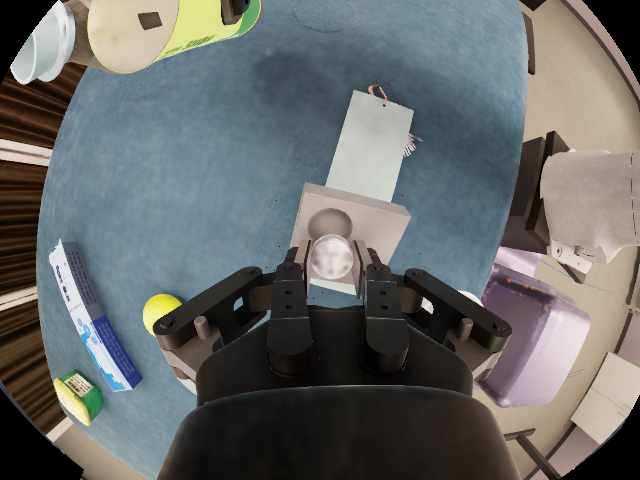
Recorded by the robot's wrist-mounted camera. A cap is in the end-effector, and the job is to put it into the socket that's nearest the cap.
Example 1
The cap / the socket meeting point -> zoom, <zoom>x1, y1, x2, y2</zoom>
<zoom>270, 180, 380, 290</zoom>
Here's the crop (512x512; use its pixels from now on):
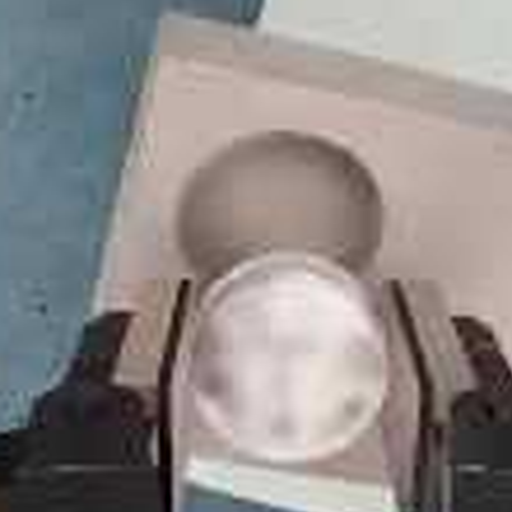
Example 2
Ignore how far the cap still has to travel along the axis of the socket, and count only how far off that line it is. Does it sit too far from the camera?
Yes.
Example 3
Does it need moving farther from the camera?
No.
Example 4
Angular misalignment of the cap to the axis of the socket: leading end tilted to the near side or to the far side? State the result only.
far side
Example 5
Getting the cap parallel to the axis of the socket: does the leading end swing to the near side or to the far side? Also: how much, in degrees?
21 degrees to the near side
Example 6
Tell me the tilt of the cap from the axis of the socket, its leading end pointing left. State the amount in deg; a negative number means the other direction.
-1
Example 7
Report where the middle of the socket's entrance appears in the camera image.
(280, 224)
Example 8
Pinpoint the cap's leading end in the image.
(288, 346)
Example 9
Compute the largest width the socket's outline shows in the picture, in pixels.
210
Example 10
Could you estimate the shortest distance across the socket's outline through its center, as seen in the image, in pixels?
176
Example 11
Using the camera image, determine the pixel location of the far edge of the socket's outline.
(288, 308)
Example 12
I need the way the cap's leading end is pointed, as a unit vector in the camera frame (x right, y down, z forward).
[0.03, -0.25, 0.97]
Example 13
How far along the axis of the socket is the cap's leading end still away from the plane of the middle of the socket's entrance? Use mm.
10.1 mm
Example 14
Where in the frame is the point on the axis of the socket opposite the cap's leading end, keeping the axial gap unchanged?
(284, 264)
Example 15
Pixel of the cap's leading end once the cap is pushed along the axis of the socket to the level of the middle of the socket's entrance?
(283, 304)
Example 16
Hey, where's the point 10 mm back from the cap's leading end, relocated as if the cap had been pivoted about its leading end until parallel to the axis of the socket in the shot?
(292, 392)
